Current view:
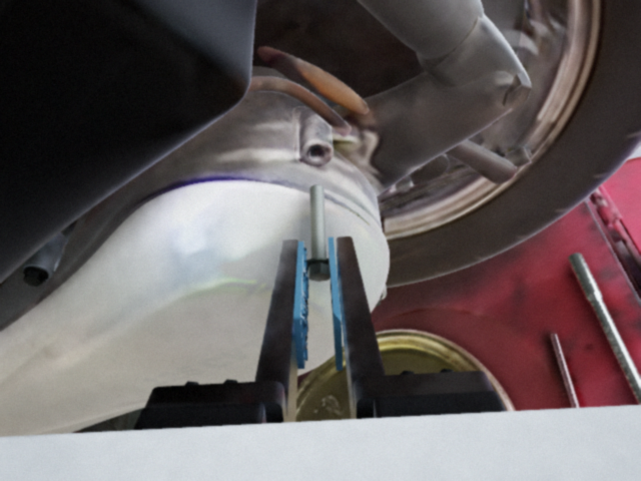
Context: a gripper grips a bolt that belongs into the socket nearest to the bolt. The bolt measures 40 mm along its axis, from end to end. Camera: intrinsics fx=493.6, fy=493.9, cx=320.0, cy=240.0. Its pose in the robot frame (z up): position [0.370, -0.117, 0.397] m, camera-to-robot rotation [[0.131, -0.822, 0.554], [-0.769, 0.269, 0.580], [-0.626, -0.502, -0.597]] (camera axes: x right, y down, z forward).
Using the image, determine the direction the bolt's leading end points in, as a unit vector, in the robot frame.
[0.97, 0.02, 0.22]
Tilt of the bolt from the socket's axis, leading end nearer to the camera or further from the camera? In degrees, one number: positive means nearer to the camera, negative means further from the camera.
17
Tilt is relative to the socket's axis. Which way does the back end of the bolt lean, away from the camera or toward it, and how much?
Away from the camera, 17 degrees.
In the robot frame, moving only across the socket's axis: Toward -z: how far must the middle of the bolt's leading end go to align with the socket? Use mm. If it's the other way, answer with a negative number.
-2.3
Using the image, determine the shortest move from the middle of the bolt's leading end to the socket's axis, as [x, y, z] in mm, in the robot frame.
[0.4, -2.0, 2.3]
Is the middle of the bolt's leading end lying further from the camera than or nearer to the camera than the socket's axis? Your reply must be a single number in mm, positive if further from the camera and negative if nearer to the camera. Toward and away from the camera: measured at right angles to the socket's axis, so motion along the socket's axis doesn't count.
3.1
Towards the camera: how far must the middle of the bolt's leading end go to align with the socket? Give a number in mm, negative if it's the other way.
3.1
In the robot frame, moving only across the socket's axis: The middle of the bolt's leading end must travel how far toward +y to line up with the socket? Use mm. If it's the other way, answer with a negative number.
-2.0
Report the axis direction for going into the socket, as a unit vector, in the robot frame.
[0.98, 0.20, 0.00]
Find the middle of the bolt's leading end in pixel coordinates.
[316, 187]
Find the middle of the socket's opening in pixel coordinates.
[316, 154]
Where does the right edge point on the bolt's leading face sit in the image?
[324, 187]
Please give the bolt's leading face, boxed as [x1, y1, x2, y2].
[309, 183, 324, 191]
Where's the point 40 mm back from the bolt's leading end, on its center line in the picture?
[319, 278]
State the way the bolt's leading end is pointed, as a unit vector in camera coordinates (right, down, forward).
[-0.03, -0.91, 0.42]
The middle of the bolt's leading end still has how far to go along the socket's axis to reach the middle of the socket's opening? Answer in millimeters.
17.9 mm
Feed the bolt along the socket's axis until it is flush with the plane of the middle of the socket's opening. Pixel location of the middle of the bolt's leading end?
[316, 159]
